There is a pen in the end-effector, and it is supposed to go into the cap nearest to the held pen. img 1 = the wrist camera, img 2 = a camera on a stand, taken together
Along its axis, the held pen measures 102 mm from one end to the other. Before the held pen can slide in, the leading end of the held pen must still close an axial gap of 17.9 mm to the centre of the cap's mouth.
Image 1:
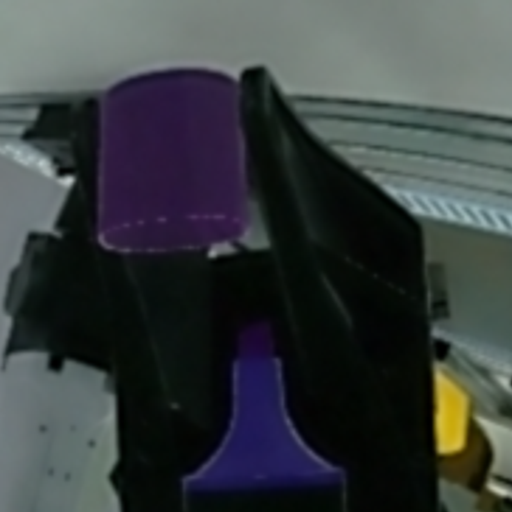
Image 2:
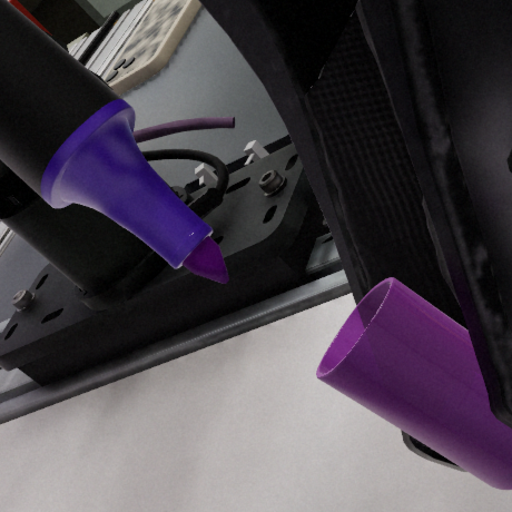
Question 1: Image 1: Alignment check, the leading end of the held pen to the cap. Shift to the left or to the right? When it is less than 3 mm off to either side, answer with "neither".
left
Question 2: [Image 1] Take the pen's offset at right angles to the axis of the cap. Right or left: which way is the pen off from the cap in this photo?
It's off to the right.
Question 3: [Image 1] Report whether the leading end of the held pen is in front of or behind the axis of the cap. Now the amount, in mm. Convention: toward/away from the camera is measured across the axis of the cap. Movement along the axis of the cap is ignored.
3.7 mm in front
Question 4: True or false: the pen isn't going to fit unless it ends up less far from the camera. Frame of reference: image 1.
False
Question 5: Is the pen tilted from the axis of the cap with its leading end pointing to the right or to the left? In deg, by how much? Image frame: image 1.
0.8 deg left
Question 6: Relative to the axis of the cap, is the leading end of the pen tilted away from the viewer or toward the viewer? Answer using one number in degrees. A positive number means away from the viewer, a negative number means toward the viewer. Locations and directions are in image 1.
-8.3
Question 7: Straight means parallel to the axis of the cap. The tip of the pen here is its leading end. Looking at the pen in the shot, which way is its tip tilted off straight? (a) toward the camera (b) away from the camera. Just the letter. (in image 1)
a
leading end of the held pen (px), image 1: (255, 321)
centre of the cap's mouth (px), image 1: (173, 234)
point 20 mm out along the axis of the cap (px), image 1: (177, 342)
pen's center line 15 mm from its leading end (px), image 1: (260, 408)
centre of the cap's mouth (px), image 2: (352, 327)
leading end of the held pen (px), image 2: (228, 280)
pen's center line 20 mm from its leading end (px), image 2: (125, 188)
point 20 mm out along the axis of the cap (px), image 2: (231, 247)
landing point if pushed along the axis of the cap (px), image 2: (329, 345)
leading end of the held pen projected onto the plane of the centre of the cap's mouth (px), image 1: (250, 223)
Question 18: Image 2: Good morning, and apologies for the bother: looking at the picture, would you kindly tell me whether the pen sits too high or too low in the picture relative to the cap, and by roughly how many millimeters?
Too low, by 4.0 mm
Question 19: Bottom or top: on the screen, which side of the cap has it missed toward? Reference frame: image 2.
bottom
